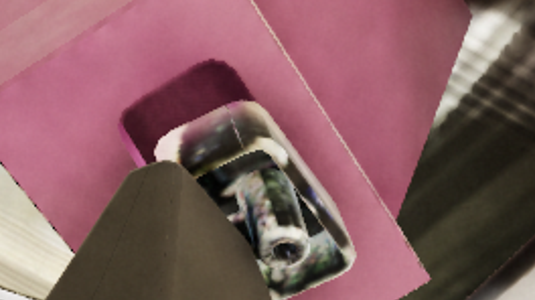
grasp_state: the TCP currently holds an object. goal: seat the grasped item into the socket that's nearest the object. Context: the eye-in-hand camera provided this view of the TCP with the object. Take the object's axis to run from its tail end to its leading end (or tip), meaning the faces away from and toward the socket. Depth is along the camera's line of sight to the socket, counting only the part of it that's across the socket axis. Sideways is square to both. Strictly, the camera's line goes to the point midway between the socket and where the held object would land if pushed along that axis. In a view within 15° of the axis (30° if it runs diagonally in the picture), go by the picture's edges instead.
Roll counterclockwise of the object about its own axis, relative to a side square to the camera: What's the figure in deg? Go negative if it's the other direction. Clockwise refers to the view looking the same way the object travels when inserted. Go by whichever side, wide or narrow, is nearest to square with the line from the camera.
18
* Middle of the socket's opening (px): (215, 163)
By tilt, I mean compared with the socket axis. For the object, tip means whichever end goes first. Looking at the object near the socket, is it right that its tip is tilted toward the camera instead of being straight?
Yes
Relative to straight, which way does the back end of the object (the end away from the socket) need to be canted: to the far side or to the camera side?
Camera side
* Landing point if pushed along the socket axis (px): (237, 155)
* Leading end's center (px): (247, 177)
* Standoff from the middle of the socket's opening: 4 mm
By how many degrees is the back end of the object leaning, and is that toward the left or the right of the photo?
7°, toward the left.
